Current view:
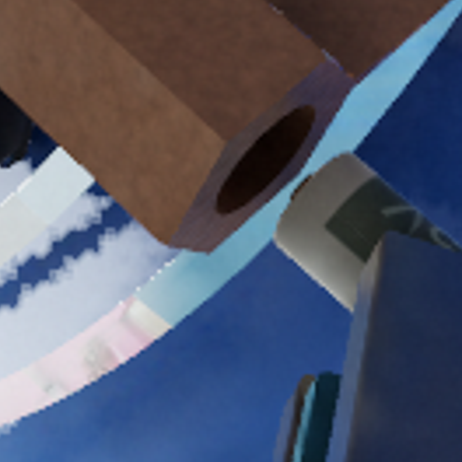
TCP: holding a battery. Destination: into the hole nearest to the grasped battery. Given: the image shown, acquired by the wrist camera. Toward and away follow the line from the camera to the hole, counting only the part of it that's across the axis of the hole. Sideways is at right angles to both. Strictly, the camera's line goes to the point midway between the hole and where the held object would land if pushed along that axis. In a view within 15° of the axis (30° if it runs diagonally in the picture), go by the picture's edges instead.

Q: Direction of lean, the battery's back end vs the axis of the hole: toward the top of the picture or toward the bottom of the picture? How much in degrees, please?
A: up, 1°

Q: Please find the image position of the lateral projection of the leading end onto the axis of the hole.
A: (282, 175)

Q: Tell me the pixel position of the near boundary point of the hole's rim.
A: (251, 146)

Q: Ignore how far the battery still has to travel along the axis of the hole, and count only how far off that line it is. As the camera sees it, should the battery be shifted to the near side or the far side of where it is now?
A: the near side

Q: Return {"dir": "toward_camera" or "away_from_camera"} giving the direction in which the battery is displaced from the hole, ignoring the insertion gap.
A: {"dir": "away_from_camera"}

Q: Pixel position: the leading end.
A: (301, 187)

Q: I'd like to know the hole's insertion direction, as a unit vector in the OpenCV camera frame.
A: [-0.73, -0.60, 0.33]

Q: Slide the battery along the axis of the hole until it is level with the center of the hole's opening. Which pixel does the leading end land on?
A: (286, 173)

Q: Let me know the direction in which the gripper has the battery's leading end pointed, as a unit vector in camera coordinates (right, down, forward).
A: [-0.75, -0.59, 0.31]

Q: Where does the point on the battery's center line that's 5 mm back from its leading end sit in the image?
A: (344, 224)

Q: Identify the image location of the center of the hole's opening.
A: (266, 160)

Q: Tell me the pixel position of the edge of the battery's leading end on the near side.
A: (291, 177)

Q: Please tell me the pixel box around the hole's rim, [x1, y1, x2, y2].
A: [214, 105, 315, 215]

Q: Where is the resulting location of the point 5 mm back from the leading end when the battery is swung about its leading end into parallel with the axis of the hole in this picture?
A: (343, 225)

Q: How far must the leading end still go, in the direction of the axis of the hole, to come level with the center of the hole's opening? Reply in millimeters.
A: 1.9 mm

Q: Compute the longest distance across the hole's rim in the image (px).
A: 144 px

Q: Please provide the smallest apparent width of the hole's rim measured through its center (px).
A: 39 px
